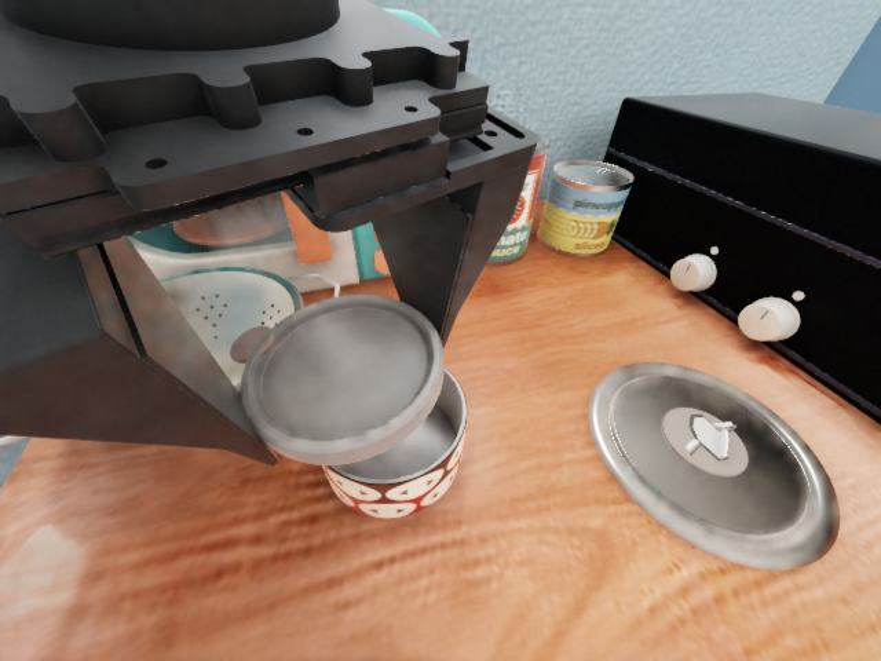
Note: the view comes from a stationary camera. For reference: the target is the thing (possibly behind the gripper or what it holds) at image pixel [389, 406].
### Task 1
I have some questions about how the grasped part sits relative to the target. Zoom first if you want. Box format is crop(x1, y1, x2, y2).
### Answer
crop(190, 210, 550, 570)
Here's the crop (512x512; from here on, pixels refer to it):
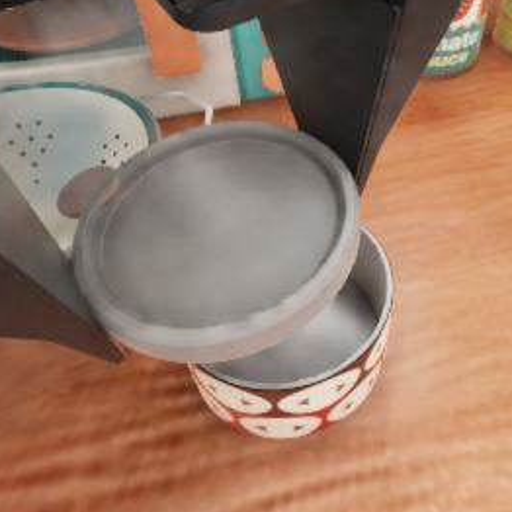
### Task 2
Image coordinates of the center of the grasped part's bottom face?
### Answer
(227, 233)
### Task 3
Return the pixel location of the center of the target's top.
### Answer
(283, 280)
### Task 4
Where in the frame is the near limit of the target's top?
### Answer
(307, 387)
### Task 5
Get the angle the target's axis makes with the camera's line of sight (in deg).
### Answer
35°
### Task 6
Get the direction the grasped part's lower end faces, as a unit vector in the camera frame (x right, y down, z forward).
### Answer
[0.02, 0.70, 0.72]
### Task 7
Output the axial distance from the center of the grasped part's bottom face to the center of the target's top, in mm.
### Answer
22.4 mm
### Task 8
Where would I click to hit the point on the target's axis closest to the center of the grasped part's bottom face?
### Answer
(277, 228)
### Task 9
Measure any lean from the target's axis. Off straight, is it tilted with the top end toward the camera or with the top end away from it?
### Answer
Top toward
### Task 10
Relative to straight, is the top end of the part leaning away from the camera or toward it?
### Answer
It leans 2 degrees toward the camera.
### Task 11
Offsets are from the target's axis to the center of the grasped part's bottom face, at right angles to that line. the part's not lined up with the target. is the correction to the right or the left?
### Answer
to the right
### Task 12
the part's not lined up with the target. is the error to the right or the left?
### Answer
to the left
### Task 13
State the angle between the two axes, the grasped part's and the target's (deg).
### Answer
4°
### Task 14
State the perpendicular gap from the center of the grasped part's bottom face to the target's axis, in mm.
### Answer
12.4 mm
